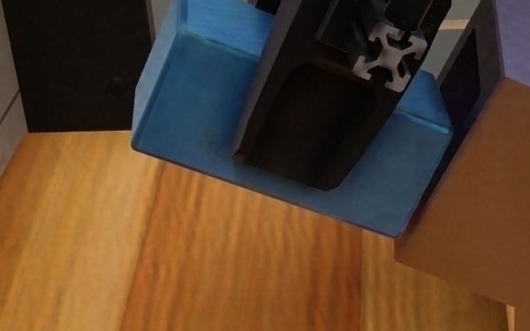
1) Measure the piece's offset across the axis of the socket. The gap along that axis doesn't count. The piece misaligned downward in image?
Yes

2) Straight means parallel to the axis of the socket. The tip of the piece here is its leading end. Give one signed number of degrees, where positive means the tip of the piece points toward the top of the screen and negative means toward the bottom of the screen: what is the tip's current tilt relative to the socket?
2

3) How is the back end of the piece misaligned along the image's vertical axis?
Tilted down

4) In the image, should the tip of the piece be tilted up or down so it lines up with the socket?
down

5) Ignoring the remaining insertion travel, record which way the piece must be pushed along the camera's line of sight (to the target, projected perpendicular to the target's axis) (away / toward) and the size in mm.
Away, 3.3 mm

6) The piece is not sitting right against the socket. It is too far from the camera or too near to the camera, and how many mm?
Too near to the camera, by 3.3 mm.

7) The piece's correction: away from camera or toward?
Away from the camera.

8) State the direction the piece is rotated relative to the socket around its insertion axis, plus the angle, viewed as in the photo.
counterclockwise, 7°

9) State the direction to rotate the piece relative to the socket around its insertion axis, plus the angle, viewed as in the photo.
clockwise, 7°

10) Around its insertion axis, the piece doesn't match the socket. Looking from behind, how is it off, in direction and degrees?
Counter-clockwise by 7°

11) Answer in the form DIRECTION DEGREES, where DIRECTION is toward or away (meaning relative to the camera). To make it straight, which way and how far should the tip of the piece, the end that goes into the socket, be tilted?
toward 5

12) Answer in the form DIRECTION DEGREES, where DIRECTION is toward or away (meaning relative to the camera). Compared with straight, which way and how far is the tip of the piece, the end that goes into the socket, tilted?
away 5
